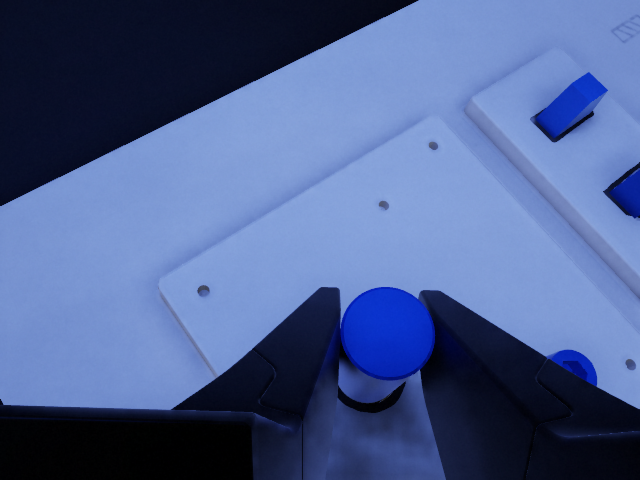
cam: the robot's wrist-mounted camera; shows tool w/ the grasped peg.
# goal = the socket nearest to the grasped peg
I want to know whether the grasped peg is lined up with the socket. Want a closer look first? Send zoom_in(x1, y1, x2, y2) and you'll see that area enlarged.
zoom_in(280, 240, 490, 450)
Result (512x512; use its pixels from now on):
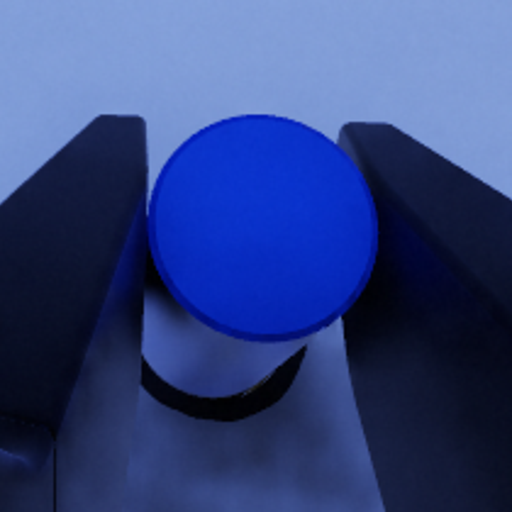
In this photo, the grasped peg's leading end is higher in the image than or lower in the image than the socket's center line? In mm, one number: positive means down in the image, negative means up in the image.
2
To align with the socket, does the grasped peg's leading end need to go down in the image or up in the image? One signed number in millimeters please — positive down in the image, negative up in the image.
-2
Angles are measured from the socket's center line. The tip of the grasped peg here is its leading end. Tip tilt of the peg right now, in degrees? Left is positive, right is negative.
-9°
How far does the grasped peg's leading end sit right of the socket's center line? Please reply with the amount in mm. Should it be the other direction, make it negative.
-3
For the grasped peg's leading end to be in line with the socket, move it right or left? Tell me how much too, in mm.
right, 3 mm
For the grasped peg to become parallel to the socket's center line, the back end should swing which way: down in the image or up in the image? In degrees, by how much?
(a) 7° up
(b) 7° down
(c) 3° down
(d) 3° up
d
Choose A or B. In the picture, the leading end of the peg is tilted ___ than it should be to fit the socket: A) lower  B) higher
B
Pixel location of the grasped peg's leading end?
[210, 318]
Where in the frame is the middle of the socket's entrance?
[214, 321]
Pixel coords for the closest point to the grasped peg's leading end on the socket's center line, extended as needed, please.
[236, 304]
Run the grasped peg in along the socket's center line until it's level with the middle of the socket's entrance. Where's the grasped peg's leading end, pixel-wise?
[189, 334]
